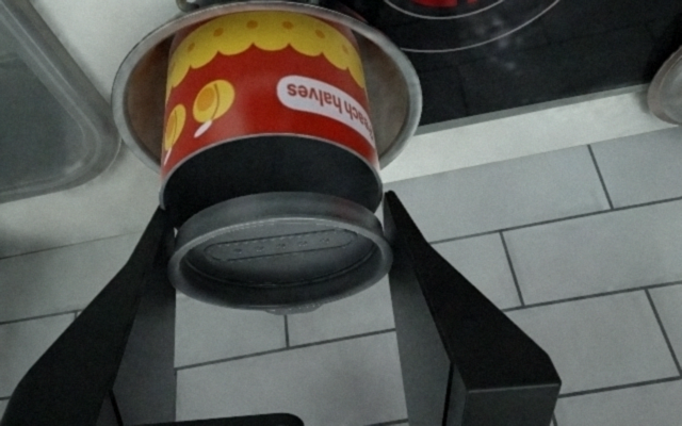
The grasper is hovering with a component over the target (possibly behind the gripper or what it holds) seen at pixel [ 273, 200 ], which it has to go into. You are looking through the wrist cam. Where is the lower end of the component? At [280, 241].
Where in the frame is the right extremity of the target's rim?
[378, 194]

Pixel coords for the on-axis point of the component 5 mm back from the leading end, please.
[281, 256]

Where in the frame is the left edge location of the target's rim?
[164, 207]

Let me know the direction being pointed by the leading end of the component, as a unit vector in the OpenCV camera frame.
[-0.10, -0.88, 0.47]

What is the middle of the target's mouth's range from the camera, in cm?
18.9 cm

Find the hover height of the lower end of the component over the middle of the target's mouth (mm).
9.0

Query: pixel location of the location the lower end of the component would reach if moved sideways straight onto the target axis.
[275, 227]

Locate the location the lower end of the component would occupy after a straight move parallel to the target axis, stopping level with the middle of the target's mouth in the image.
[278, 215]

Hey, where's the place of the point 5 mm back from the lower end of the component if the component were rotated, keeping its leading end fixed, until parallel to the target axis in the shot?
[281, 256]

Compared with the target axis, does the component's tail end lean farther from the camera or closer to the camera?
farther

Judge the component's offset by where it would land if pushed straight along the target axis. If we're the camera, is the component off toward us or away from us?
away from us

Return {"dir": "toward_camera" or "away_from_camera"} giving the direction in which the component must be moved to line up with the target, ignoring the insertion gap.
{"dir": "toward_camera"}
